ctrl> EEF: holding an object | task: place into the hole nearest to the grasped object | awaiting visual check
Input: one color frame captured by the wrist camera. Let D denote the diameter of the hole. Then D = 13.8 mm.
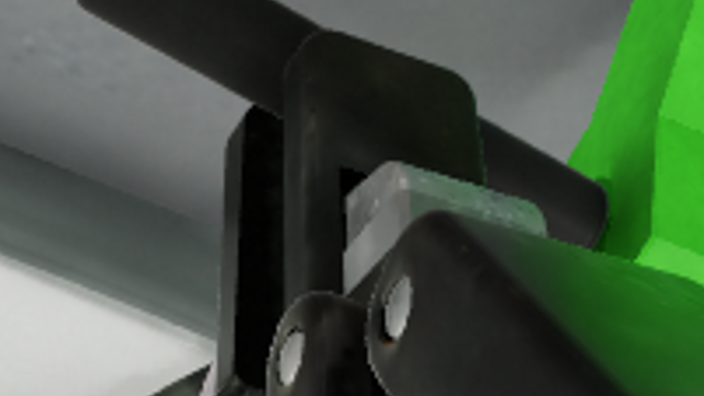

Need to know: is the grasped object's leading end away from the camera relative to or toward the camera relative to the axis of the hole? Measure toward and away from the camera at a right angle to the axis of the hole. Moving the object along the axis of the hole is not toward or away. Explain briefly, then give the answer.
Leading end at (587, 231), hole at (585, 227)
Gap along the axis ≈ 2.3 mm
Pushed straight in, it lands at (603, 238)
Its miss has a component of 20.8 px toward the camera
Scale that way ≈ 3.21 px/mm
Offset = 20.8 / 3.21 = 6.5 mm
=> toward
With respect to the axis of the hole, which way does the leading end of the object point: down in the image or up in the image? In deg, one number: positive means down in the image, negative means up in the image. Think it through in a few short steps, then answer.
Leading end at (587, 231)
50 mm back along its center line: (232, 34)
If it were straight, that would be at (212, 79)
The difference has a component of 49.8 px up in the image
At about 8.69 px/mm, that's 49.8 / 8.69 = 5.7 mm
Its back end leans asin(5.7 / 50) = 7° that way, so its leading end points down in the image
=> 7
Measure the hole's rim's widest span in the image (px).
110 px
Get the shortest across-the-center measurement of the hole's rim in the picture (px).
43 px
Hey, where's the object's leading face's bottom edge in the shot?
(565, 274)
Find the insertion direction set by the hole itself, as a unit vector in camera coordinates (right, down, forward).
[0.89, 0.39, 0.25]
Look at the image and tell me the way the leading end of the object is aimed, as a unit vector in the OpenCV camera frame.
[0.85, 0.49, 0.20]
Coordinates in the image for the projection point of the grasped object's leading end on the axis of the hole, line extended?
(570, 221)
